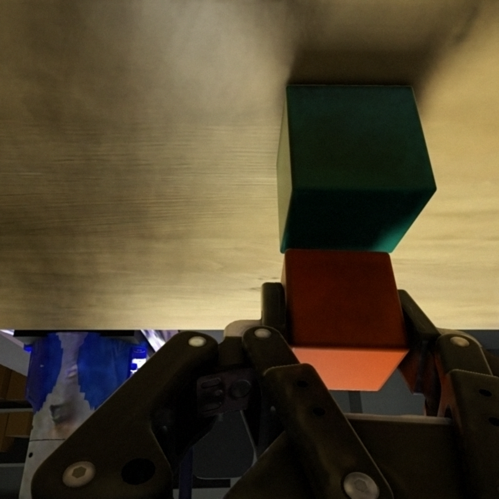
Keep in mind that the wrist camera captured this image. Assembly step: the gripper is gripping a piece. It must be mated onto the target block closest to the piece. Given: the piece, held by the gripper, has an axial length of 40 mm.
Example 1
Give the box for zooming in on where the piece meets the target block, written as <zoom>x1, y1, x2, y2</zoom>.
<zoom>190, 150, 480, 440</zoom>
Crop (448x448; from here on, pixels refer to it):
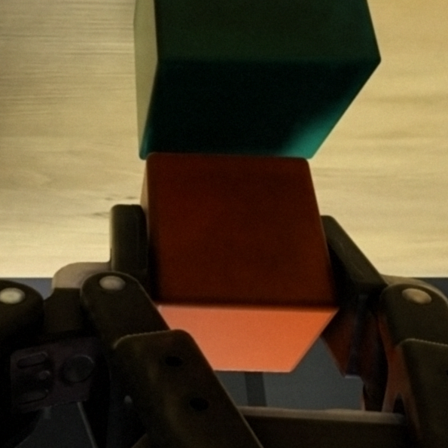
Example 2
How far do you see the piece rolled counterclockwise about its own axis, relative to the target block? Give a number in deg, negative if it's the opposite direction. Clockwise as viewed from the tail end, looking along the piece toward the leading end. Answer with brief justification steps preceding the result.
Across its leading end, its midline runs from [140, 193] to [288, 198]
Matched to the target block, that would run from [140, 193] to [288, 198]
So it's rolled about 0°
So: 0
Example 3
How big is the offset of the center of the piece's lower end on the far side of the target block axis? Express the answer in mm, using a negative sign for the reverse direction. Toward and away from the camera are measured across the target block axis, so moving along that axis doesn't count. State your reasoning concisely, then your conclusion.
Leading end at [214, 196], target block at [245, 118]
Gap along the axis ≈ 15.1 mm
Pushed straight on, it lands at [209, 145]
Its miss has a component of 22.3 px to the far side
Scale that way ≈ 1.75 px/mm
Offset = 22.3 / 1.75 = 12.7 mm
So: 12.7
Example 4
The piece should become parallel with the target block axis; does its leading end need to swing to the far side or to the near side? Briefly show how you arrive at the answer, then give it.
If it were straight, the piece would be seen about 68° from end-on
It's seen about 57° from end-on
Its tail end leans 68 - 57 = 11° to the near side, so its leading end points to the far side
So: Near side
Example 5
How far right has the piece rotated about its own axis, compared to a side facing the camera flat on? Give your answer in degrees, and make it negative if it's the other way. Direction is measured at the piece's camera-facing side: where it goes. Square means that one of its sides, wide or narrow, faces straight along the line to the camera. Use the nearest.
13
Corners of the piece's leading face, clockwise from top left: [146, 148], [309, 154], [271, 235], [134, 231]
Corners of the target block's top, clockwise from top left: [157, 61], [385, 61], [313, 161], [138, 162]
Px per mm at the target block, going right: 4.0
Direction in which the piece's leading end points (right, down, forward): [0.02, -0.80, 0.60]
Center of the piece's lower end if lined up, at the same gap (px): [253, 172]
